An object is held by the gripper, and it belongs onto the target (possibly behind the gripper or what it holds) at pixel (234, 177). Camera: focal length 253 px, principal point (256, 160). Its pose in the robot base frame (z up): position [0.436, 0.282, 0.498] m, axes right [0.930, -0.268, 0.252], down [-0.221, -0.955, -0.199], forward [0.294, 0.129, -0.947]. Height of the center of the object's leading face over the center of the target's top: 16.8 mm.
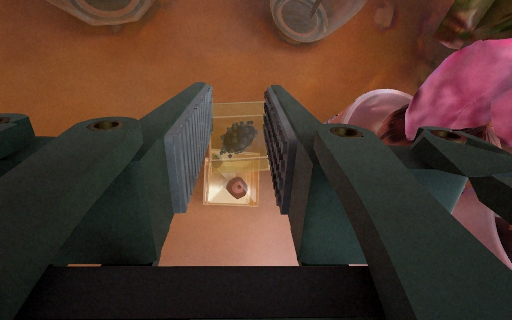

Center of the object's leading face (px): (238, 143)
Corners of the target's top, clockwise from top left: (209, 147), (260, 152), (258, 207), (205, 205)
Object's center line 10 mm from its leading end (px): (238, 134)
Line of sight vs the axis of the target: 12.4°
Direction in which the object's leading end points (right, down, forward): [-0.06, 0.34, 0.94]
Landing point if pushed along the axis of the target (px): (233, 150)
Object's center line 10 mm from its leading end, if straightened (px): (242, 137)
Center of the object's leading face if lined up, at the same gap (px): (240, 173)
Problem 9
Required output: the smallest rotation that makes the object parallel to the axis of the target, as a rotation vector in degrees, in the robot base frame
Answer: [11, 9, 0]
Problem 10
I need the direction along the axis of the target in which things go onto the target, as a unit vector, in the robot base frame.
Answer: [0.00, 0.00, -1.00]
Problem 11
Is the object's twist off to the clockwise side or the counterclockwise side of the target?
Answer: counterclockwise
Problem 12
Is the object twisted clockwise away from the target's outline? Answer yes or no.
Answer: No
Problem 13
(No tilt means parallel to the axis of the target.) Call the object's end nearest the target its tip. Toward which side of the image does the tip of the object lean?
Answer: Right
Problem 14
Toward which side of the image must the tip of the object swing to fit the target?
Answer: Left
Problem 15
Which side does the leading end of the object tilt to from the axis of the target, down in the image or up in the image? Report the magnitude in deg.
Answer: 8.0° down
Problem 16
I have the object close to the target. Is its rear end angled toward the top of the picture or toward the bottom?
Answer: Top
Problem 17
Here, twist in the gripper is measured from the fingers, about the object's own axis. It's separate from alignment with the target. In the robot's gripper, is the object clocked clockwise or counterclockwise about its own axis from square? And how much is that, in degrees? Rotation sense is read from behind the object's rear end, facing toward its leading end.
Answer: 5.1° counterclockwise
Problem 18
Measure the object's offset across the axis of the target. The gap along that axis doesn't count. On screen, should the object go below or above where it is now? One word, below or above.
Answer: below
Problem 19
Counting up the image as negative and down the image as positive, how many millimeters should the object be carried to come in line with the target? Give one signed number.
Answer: +16 mm
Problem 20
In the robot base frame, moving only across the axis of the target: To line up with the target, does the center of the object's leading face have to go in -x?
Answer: Yes
